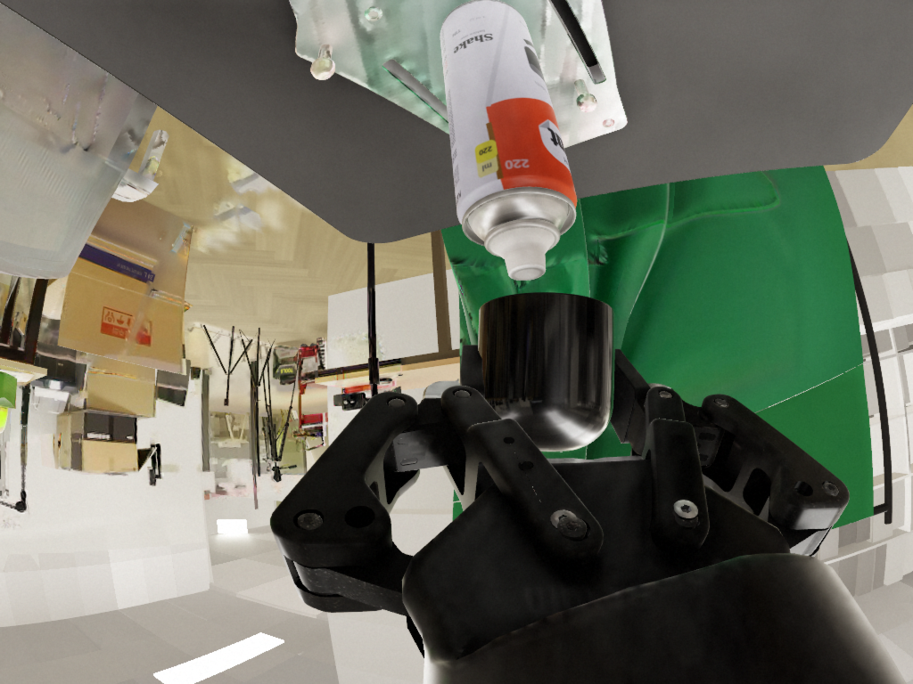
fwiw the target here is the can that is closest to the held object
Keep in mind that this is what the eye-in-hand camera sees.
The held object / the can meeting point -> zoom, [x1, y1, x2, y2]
[420, 220, 710, 510]
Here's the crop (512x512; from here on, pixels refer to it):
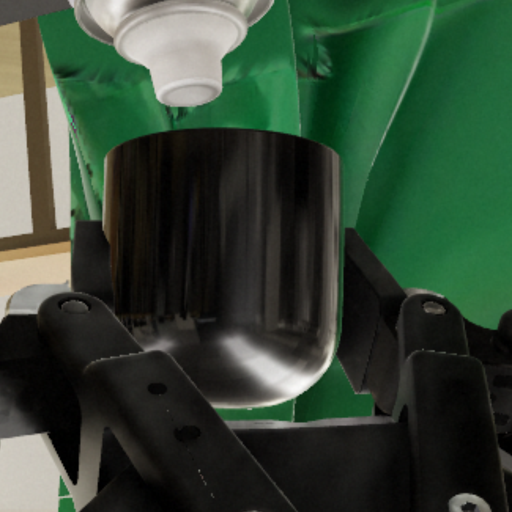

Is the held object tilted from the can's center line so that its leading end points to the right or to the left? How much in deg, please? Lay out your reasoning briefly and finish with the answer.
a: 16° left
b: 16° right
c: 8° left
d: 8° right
Leading end at [224, 165]
50 mm back along its center line: [216, 393]
If it were straight, that would be at [251, 392]
The difference has a component of 34.5 px to the left
At about 4.7 px/mm, that's 34.5 / 4.7 = 7.3 mm
Its tail end leans asin(7.3 / 50) = 8° that way, so its leading end points to the right
Answer: d
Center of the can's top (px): [189, 95]
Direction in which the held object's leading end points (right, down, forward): [0.07, -0.98, 0.20]
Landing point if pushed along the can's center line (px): [213, 90]
